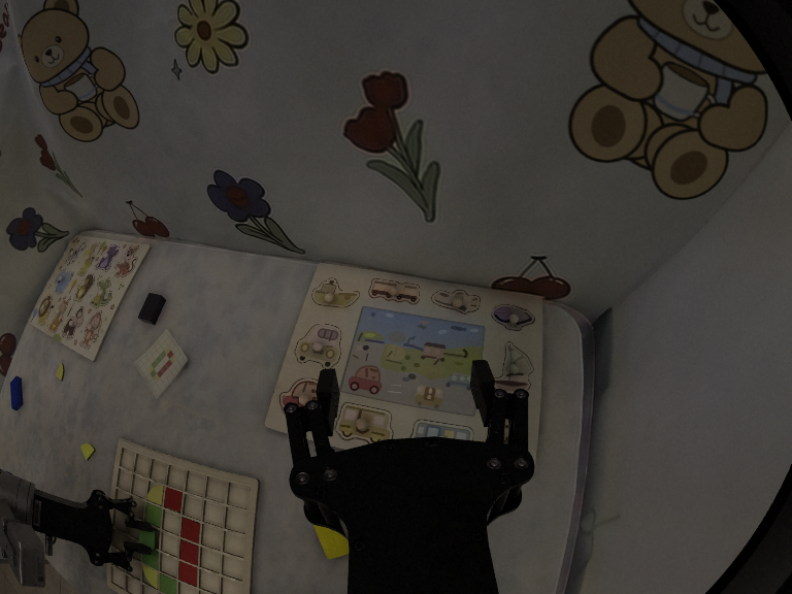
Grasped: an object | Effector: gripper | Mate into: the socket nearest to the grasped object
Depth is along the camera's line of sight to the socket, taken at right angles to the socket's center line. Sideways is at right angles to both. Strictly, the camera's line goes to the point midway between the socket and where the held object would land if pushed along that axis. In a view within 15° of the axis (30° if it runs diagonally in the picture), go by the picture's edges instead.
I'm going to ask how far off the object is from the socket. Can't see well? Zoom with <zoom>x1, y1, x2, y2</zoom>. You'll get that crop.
<zoom>80, 480, 190, 590</zoom>
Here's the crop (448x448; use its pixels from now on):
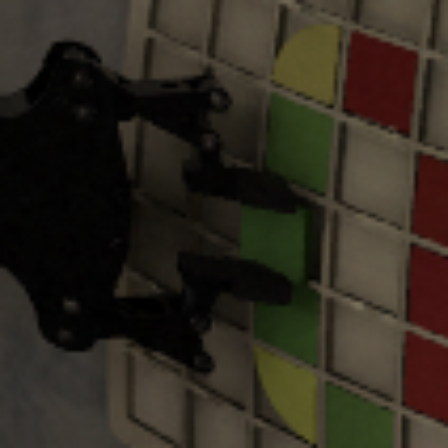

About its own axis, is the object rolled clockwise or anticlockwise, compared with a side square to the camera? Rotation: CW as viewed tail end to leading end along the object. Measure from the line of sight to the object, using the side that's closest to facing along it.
Clockwise

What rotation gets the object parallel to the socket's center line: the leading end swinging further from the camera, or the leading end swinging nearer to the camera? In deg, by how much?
1 degree nearer

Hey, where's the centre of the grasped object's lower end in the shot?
[279, 232]

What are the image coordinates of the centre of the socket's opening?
[290, 231]

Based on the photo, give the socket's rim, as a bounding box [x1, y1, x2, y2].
[256, 177, 325, 285]

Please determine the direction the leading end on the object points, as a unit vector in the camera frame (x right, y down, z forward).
[0.01, 0.49, 0.87]

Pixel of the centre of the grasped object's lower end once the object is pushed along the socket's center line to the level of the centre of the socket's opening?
[286, 232]
